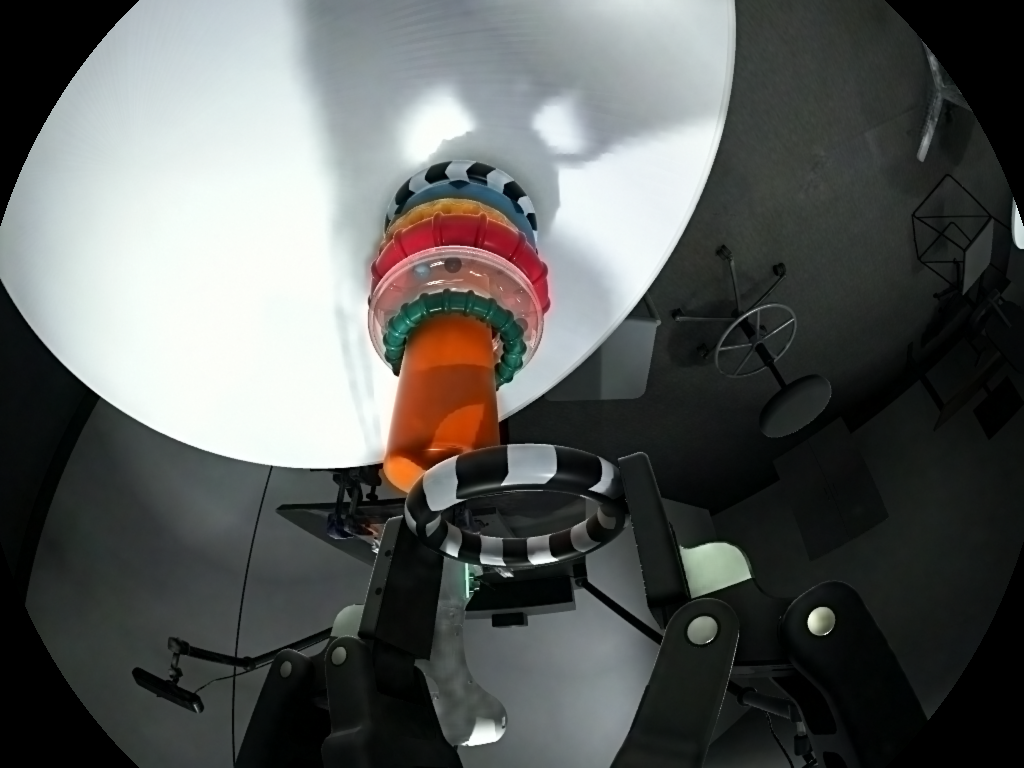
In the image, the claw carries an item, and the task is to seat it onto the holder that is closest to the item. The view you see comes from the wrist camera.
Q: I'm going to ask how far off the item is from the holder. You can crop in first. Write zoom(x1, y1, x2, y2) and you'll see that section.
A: zoom(340, 270, 760, 690)
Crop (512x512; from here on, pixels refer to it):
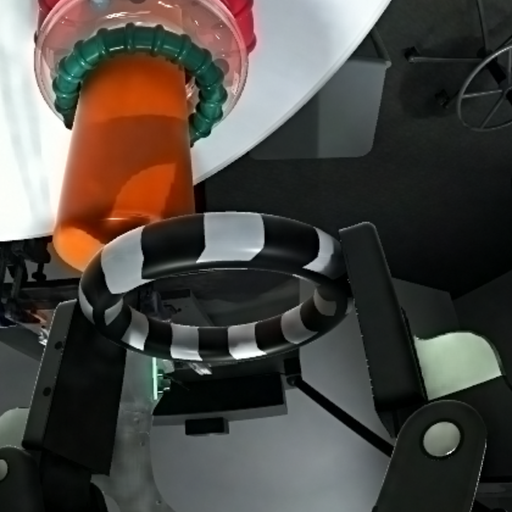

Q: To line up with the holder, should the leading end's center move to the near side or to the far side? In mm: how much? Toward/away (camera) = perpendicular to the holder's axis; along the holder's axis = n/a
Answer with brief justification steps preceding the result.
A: Leading end at (217, 283), holder at (124, 256)
Gap along the axis ≈ 16.6 mm
Pushed straight on, it lands at (211, 220)
Its miss has a component of 34.4 px to the near side
Scale that way ≈ 1.85 px/mm
Offset = 34.4 / 1.85 = 18.6 mm
Answer: far side, 18.6 mm

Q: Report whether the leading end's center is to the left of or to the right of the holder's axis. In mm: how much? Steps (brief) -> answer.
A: Leading end at (217, 283), holder at (124, 256)
Gap along the axis ≈ 16.6 mm
Pushed straight on, it lands at (211, 220)
Its miss has a component of 87.7 px right
Scale that way ≈ 3.89 px/mm
Offset = 87.7 / 3.89 = 22.5 mm
Answer: right, 22.5 mm

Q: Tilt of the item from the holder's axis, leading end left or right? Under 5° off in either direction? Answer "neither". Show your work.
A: Leading end at (217, 283)
10 mm back along its center line: (219, 324)
If it were straight, that would be at (220, 325)
The difference has a component of 1.5 px left
At about 4.7 px/mm, that's 1.5 / 4.7 = 0.3 mm
Its tail end leans asin(0.3 / 10) = 2° that way, so its leading end points right
Answer: neither

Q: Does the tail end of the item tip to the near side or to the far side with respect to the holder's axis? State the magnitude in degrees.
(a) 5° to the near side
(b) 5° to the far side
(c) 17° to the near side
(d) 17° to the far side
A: a

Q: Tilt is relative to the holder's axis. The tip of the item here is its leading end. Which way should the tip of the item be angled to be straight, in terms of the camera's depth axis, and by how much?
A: Toward the camera, 5°
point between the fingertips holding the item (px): (220, 278)
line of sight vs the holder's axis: 64°
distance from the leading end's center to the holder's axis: 29.3 mm
